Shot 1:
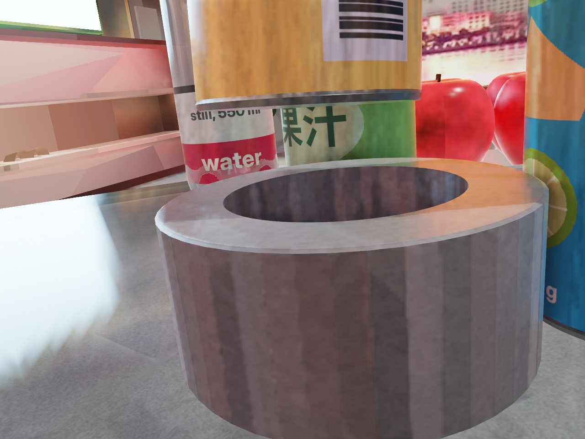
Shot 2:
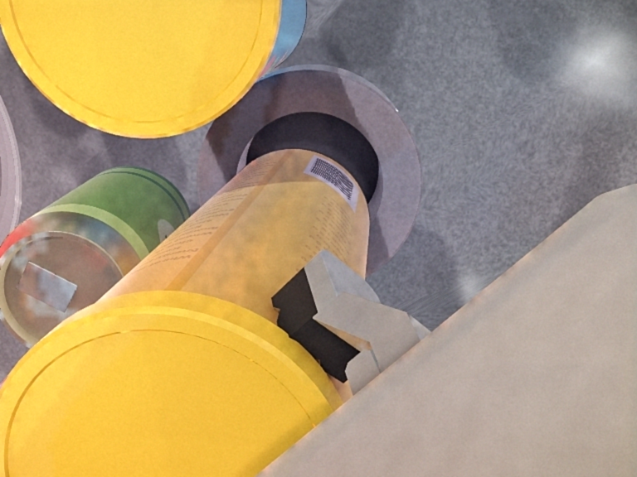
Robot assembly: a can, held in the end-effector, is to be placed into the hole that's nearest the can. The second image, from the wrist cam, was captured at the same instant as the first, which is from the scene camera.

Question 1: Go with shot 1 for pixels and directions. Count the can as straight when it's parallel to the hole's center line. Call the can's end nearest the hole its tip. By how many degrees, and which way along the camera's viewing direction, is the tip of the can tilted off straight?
3.0° toward the camera

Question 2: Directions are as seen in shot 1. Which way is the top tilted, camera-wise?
Away from the camera.

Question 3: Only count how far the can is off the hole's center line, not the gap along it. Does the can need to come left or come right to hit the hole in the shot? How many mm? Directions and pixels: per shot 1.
Right, 8.3 mm

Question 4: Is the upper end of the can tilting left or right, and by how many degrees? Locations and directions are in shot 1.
Right, 2.6 degrees

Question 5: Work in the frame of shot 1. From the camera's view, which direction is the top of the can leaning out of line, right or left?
Right

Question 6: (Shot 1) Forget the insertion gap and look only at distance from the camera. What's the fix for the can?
Move it toward the camera.
